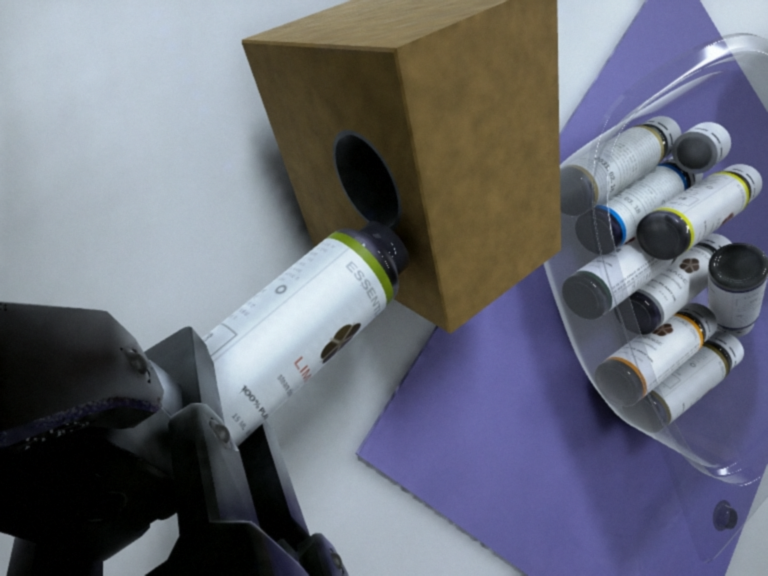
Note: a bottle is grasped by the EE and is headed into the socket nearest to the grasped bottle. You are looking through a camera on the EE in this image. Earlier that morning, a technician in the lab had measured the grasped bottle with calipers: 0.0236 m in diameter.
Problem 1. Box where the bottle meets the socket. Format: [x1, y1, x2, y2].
[160, 30, 590, 460]
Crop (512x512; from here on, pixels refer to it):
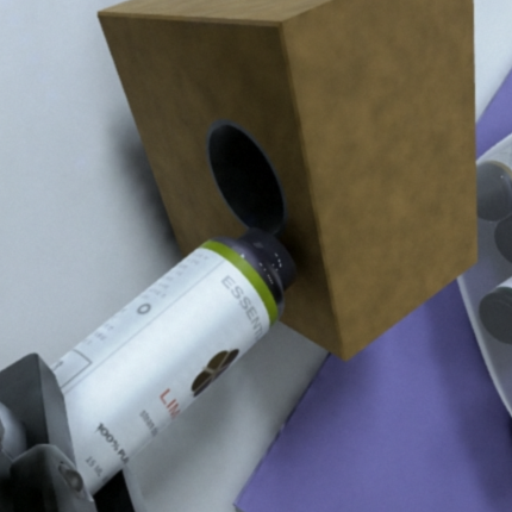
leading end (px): [270, 256]
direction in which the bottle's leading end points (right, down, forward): [0.68, -0.62, 0.40]
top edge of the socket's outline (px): [214, 129]
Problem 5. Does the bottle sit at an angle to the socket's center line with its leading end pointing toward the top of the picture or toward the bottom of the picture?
up
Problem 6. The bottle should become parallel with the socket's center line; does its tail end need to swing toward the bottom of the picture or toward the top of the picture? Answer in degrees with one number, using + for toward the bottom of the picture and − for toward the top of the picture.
-8
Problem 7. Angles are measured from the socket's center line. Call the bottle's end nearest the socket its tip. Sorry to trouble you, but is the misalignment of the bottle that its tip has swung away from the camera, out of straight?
Yes
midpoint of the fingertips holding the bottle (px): [40, 445]
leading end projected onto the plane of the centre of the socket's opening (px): [283, 248]
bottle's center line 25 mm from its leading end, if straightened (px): [180, 313]
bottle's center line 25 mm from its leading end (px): [190, 326]
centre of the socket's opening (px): [244, 182]
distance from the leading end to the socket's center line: 17.4 mm
